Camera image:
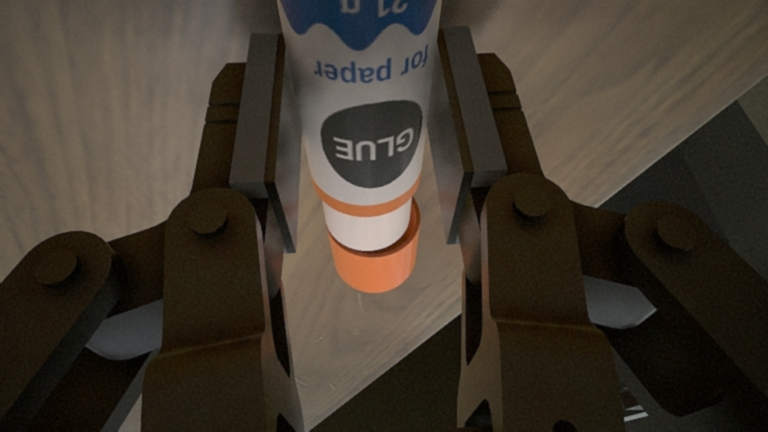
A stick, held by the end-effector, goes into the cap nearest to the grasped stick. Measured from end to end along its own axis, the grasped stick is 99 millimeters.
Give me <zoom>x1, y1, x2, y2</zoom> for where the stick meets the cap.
<zoom>180, 0, 520, 340</zoom>
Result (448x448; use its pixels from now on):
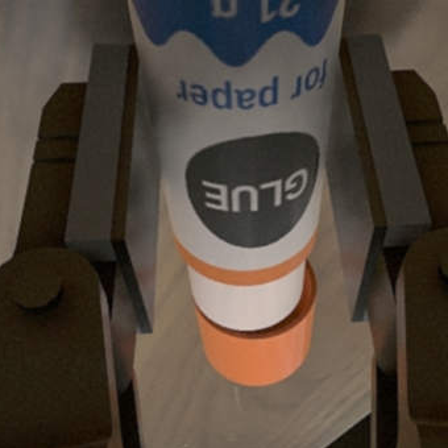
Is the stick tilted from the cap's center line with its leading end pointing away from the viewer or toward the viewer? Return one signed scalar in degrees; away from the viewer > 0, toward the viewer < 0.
1
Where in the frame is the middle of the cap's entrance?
(254, 284)
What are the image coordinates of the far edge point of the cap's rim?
(252, 239)
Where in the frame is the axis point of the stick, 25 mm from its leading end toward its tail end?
(244, 210)
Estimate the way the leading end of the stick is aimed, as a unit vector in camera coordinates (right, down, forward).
[-0.01, 0.54, 0.84]
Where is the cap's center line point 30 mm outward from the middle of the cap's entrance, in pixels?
(250, 195)
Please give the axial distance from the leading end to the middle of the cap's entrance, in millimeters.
2
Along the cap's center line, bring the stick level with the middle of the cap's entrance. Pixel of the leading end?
(247, 285)
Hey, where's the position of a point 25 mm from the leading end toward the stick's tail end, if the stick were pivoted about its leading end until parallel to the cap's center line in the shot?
(242, 208)
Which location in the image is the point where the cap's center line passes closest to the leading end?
(254, 280)
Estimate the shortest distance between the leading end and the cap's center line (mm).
2
